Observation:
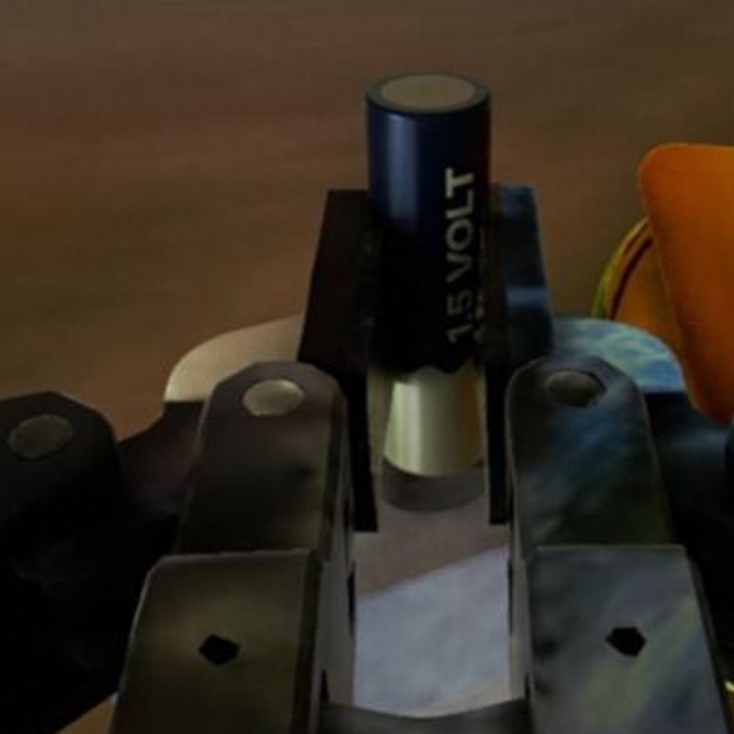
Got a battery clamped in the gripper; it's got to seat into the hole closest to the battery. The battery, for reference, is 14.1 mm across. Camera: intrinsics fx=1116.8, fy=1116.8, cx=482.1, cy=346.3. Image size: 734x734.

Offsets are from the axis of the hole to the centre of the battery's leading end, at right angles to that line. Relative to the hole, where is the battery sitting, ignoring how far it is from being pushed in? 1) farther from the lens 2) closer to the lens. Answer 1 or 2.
2
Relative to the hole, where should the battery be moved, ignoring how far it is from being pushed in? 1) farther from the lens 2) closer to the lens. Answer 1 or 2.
1
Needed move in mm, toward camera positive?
-1 mm
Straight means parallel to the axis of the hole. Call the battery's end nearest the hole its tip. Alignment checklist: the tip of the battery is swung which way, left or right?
left
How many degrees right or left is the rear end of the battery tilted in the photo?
10° right.
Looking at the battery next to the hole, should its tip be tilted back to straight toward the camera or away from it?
Its tip should be tilted back away from the camera.
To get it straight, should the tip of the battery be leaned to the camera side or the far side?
Lean it 3° to the far side.
